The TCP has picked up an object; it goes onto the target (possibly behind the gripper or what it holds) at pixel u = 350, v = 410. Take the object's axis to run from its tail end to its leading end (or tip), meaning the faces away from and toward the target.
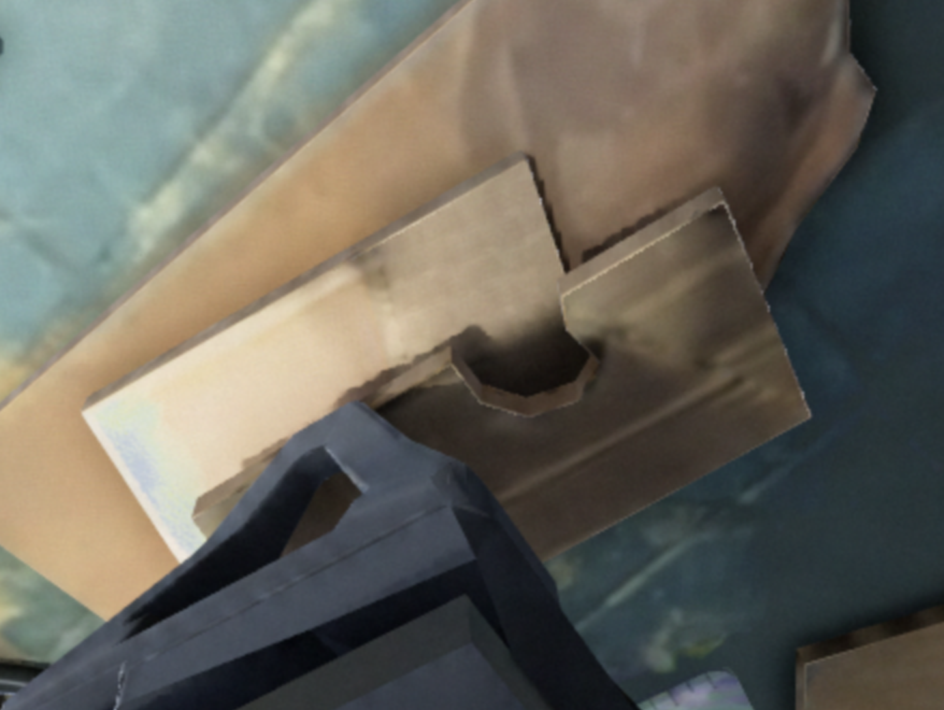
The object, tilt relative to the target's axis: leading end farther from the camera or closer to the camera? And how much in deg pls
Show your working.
If it were straight, the object would be seen about 32° from end-on
It's seen about 32° from end-on
Its tail end leans 32 - 32 = 0°
=> 0°
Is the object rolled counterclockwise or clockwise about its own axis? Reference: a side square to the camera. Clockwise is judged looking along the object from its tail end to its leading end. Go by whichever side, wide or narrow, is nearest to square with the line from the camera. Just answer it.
counterclockwise
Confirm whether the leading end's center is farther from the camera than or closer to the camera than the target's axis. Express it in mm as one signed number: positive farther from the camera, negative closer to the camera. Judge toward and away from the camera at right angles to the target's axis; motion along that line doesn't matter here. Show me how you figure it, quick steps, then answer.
Leading end at x=493, y=451, target at x=350, y=410
Gap along the axis ≈ 17.2 mm
Pushed straight on, it lands at x=483, y=407
Its miss has a component of 12.2 px farther from the camera
Scale that way ≈ 4.5 px/mm
Offset = 12.2 / 4.5 = 2.7 mm
=> 2.7
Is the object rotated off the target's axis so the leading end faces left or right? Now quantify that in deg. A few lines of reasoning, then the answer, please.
Leading end at x=493, y=451
10 mm back along its center line: x=501, y=481
If it were straight, that would be at x=499, y=481
The difference has a component of 1.4 px right
At about 5.69 px/mm, that's 1.4 / 5.69 = 0.2 mm
Its tail end leans asin(0.2 / 10) = 1° that way, so its leading end points left
=> 1° left
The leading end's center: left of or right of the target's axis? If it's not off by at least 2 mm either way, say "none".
right
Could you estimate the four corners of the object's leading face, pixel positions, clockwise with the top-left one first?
x=177, y=507, x=713, y=183, x=812, y=394, x=322, y=661
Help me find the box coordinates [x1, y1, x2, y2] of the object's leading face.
[177, 183, 812, 661]
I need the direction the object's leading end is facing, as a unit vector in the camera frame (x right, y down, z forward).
[-0.09, -0.55, 0.83]
